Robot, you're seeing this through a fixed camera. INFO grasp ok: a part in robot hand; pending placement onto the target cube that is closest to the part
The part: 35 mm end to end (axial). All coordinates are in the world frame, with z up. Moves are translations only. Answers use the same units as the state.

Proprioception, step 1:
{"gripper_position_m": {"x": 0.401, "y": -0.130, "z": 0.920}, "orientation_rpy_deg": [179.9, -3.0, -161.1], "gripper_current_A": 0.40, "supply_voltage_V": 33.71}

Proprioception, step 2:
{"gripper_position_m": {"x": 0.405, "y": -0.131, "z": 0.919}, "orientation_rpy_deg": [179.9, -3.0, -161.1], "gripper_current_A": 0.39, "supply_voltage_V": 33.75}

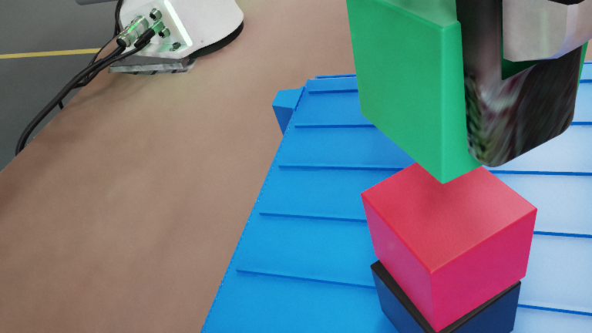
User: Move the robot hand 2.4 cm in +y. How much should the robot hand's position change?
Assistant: {"x": 0.000, "y": 0.024, "z": 0.000}
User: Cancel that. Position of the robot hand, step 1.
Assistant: {"x": 0.401, "y": -0.130, "z": 0.920}
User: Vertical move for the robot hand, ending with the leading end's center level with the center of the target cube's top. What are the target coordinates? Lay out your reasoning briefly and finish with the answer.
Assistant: Now at {"x": 0.405, "y": -0.131, "z": 0.919}
Move by {"x": 0.000, "y": 0.000, "z": -0.028}
x: 0.405 + 0.000 = 0.405
y: -0.131 + 0.000 = -0.131
z: 0.919 - 0.028 = 0.891
Answer: {"x": 0.405, "y": -0.131, "z": 0.891}
